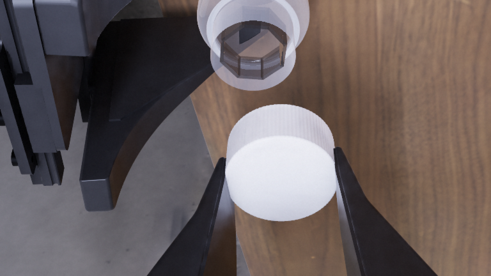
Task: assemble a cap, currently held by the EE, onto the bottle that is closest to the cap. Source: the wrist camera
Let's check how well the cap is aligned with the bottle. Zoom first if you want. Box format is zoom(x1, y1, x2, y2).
zoom(100, 0, 350, 250)
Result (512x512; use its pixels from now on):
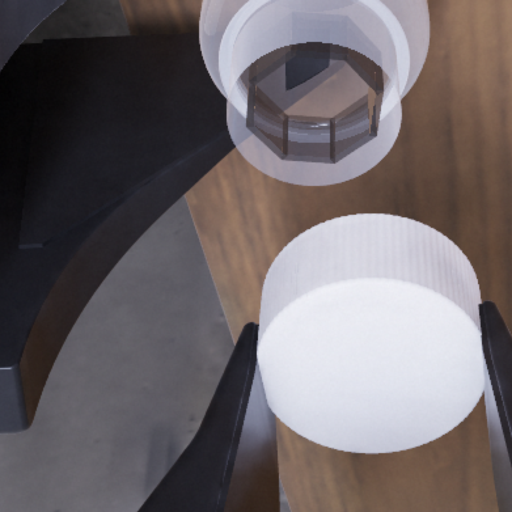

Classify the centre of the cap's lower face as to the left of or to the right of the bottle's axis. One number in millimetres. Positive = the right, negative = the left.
8.8

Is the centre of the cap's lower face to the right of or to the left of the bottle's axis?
right

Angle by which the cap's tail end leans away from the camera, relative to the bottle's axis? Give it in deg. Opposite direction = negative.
-7

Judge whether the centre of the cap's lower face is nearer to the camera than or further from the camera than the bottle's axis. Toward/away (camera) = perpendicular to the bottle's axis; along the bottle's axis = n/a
further

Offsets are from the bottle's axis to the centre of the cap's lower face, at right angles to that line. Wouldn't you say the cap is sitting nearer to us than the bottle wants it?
No

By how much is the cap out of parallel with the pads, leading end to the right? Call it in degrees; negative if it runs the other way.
0

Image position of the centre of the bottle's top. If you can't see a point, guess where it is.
x=314, y=109

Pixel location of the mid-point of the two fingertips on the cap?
x=378, y=340

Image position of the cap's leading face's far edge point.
x=371, y=383

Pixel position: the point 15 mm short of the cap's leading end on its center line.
x=371, y=361

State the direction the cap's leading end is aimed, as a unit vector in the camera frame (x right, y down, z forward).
[0.04, -0.61, 0.79]

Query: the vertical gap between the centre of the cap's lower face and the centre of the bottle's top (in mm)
34.9 mm

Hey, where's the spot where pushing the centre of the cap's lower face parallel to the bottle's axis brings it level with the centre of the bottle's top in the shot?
x=363, y=174
